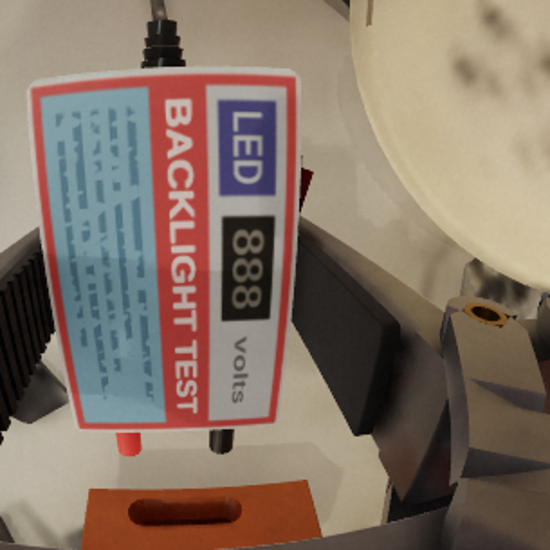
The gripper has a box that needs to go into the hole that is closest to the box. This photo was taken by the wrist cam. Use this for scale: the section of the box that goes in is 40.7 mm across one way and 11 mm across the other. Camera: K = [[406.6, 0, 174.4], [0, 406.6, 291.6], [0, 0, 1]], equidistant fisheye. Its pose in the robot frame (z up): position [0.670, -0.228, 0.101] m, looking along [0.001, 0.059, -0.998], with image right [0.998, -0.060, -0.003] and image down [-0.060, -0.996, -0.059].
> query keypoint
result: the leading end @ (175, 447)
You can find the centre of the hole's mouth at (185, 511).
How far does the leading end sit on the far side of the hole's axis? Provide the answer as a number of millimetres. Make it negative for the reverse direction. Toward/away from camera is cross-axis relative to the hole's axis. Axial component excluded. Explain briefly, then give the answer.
Leading end at (175, 447), hole at (185, 511)
Gap along the axis ≈ 28.3 mm
Pushed straight in, it lands at (177, 492)
Its miss has a component of 19.2 px away from the camera
Scale that way ≈ 2.22 px/mm
Offset = 19.2 / 2.22 = 8.6 mm
So: 8.6
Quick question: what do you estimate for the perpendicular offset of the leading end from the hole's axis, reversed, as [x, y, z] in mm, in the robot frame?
[2.6, -4.8, 7.3]
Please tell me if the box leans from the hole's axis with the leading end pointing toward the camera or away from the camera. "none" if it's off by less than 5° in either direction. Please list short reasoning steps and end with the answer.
Leading end at (175, 447)
50 mm back along its center line: (169, 311)
If it were straight, that would be at (171, 322)
The difference has a component of 12.4 px away from the camera
At about 2.12 px/mm, that's 12.4 / 2.12 = 5.8 mm
Its tail end leans asin(5.8 / 50) = 7° that way, so its leading end points toward the camera
So: Toward
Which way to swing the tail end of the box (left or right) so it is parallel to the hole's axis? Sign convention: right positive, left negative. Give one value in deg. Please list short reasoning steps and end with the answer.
Leading end at (175, 447)
50 mm back along its center line: (169, 311)
If it were straight, that would be at (171, 322)
The difference has a component of 2.4 px left
At about 3.88 px/mm, that's 2.4 / 3.88 = 0.6 mm
Its tail end leans asin(0.6 / 50) = 1° that way, so its leading end points right
So: 1
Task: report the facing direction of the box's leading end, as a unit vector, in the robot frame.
[-0.02, -0.90, -0.44]
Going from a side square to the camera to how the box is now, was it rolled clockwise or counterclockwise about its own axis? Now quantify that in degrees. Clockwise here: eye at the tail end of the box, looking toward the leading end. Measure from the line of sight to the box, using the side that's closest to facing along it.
Clockwise, 1°
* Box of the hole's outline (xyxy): [127, 496, 241, 525]
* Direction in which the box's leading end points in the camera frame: [0.03, 0.92, 0.39]
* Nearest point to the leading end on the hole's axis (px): (184, 468)
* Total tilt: 7°
